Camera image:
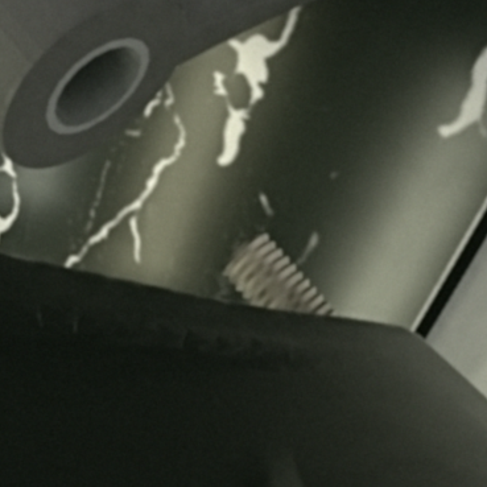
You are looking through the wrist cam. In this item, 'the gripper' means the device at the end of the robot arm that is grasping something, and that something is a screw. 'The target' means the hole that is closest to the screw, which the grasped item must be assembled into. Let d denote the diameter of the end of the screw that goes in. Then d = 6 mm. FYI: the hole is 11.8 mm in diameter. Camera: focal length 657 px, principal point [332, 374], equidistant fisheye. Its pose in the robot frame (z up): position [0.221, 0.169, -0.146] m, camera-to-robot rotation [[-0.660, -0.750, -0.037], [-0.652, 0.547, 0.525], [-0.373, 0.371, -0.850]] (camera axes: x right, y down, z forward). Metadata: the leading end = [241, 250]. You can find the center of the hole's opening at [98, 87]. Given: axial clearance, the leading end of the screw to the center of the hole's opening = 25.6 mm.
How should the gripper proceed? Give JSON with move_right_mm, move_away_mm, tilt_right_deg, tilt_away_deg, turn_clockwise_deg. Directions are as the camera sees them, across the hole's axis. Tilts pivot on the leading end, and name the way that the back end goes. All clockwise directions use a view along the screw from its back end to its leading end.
{"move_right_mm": 0.2, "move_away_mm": 1.5, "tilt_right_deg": -1, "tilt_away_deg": -1, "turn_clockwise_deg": 0}
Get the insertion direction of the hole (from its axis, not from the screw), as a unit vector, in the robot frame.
[1.00, 0.00, 0.00]
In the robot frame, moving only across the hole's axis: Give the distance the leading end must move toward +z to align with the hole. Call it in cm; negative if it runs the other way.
-0.14
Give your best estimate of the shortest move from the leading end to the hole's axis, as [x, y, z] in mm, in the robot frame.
[0.0, 0.6, -1.4]
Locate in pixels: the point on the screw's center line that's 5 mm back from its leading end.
[275, 287]
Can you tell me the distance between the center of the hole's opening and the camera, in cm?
7.7 cm
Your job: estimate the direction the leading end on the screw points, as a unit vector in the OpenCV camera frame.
[-0.67, -0.74, -0.05]
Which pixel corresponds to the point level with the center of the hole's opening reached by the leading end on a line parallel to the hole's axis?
[93, 83]
